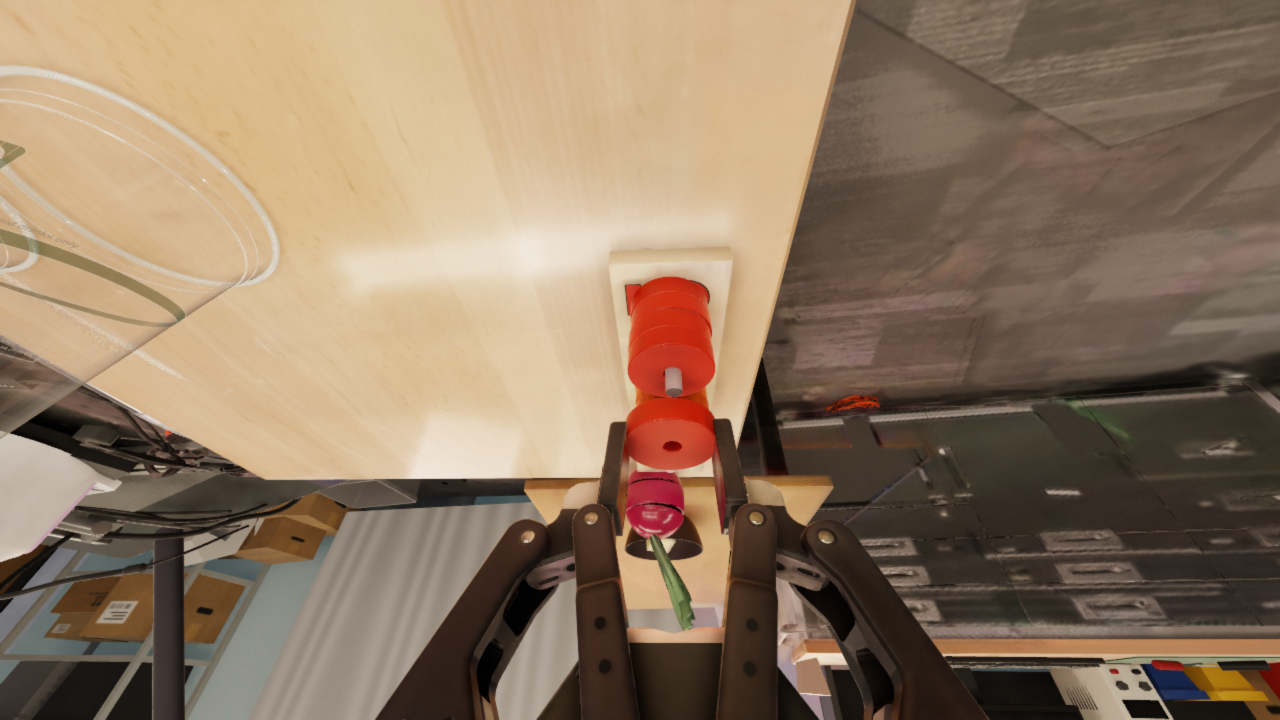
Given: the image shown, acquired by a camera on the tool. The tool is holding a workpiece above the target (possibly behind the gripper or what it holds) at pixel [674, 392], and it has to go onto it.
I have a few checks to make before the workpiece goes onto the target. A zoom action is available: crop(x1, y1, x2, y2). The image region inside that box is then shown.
crop(590, 370, 730, 510)
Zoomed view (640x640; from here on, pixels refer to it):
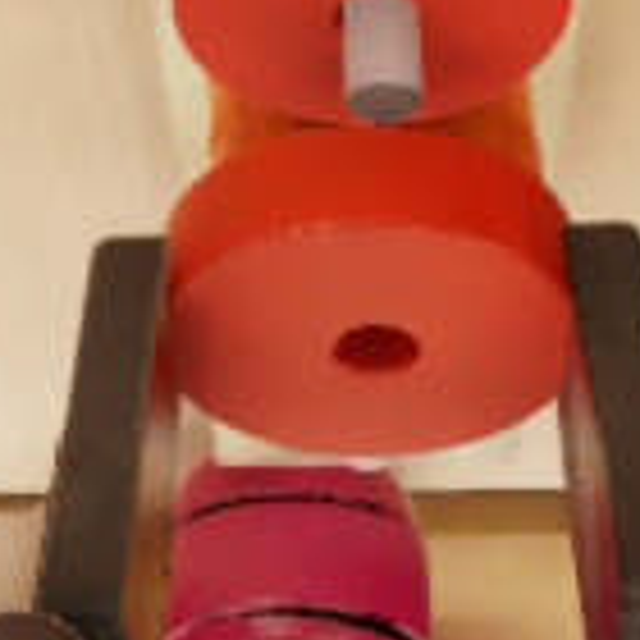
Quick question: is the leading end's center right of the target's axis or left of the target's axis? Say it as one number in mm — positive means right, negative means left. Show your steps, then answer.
Leading end at x=367, y=252, target at x=384, y=104
Gap along the axis ≈ 9.2 mm
Pushed straight on, it lands at x=364, y=166
Its miss has a component of 22.9 px left
Scale that way ≈ 11.05 px/mm
Offset = 22.9 / 11.05 = 2.1 mm
Answer: -2.1
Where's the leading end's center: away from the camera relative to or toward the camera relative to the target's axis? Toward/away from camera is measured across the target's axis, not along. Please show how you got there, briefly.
Leading end at x=367, y=252, target at x=384, y=104
Gap along the axis ≈ 9.2 mm
Pushed straight on, it lands at x=364, y=166
Its miss has a component of 61.2 px away from the camera
Scale that way ≈ 6.23 px/mm
Offset = 61.2 / 6.23 = 9.8 mm
Answer: away
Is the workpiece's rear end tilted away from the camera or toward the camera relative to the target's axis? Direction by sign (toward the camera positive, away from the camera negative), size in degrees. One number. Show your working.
If it were straight, the workpiece would be seen about 59° from end-on
It's seen about 55° from end-on
Its rear end leans 59 - 55 = 4° toward the camera, so its leading end points away from the camera
Answer: +4
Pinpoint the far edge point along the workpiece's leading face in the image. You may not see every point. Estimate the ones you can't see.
x=372, y=363
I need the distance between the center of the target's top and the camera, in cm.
16.7 cm
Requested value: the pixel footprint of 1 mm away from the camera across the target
6.5
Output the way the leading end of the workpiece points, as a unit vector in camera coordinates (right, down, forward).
[0.04, -0.72, 0.70]
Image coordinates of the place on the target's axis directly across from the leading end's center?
x=388, y=192
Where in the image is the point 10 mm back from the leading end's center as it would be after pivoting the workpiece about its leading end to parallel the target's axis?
x=370, y=353
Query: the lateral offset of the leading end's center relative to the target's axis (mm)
10.0
